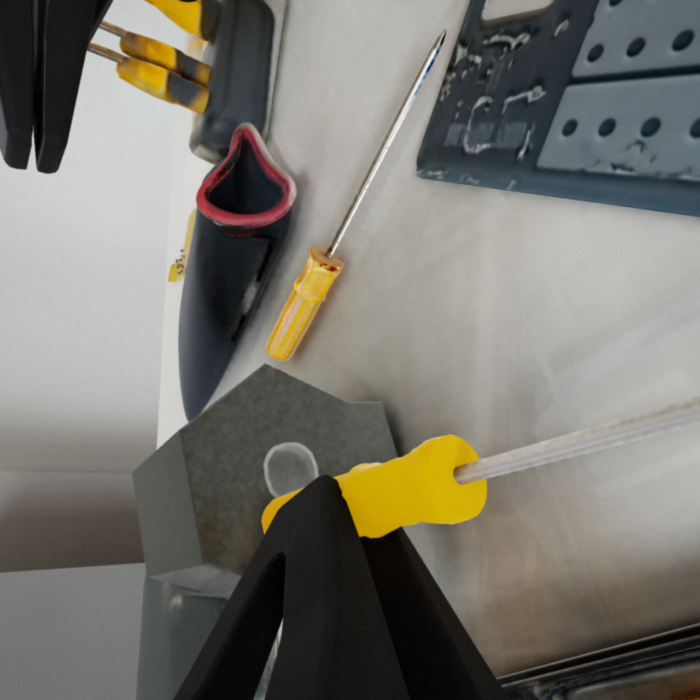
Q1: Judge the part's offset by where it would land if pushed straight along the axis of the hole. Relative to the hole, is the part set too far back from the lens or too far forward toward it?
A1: Too far forward toward the lens, 14.4 mm.

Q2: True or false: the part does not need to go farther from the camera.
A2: False

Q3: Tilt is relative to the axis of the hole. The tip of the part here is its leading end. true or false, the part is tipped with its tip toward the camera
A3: true

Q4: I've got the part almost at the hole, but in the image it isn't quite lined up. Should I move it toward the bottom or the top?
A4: top

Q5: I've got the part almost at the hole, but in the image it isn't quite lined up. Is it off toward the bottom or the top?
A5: bottom

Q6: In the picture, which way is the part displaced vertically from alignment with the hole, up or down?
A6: Down
